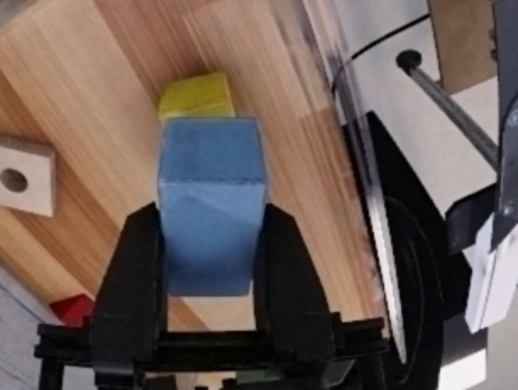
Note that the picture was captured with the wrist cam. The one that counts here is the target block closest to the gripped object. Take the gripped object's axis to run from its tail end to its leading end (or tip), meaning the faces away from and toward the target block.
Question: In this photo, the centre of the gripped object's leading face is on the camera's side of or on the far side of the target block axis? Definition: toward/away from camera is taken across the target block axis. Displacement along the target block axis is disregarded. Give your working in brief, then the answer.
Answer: Leading end at (209, 184), target block at (209, 166)
Gap along the axis ≈ 27.0 mm
Pushed straight on, it lands at (208, 142)
Its miss has a component of 24.3 px towards the camera
Scale that way ≈ 1.94 px/mm
Offset = 24.3 / 1.94 = 12.5 mm
Answer: camera's side
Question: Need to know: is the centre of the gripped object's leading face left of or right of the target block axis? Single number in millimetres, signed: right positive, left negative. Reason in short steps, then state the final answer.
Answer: Leading end at (209, 184), target block at (209, 166)
Gap along the axis ≈ 27.0 mm
Pushed straight on, it lands at (208, 142)
Its miss has a component of 0.9 px left
Scale that way ≈ 2.38 px/mm
Offset = 0.9 / 2.38 = 0.4 mm
Answer: -0.4
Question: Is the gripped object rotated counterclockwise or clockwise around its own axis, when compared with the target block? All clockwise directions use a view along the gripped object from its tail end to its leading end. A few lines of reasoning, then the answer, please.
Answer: Across its leading end, its midline runs from (168, 184) to (249, 184)
Matched to the target block, that would run from (170, 191) to (249, 176)
So it's rolled about 14° clockwise
Answer: clockwise
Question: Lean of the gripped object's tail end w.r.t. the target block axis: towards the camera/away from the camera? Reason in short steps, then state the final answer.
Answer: Leading end at (209, 184)
20 mm back along its center line: (210, 227)
If it were straight, that would be at (210, 224)
The difference has a component of 4.0 px away from the camera
At about 2.17 px/mm, that's 4.0 / 2.17 = 1.8 mm
Its tail end leans asin(1.8 / 20) = 5° that way, so its leading end points towards the camera
Answer: away
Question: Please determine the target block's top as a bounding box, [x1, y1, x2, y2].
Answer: [156, 98, 254, 220]
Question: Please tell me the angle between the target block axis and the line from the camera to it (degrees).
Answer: 37 deg
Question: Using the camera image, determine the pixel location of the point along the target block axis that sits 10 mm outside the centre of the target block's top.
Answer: (210, 181)
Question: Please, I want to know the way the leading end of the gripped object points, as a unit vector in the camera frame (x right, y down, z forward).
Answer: [-0.01, -0.62, 0.78]
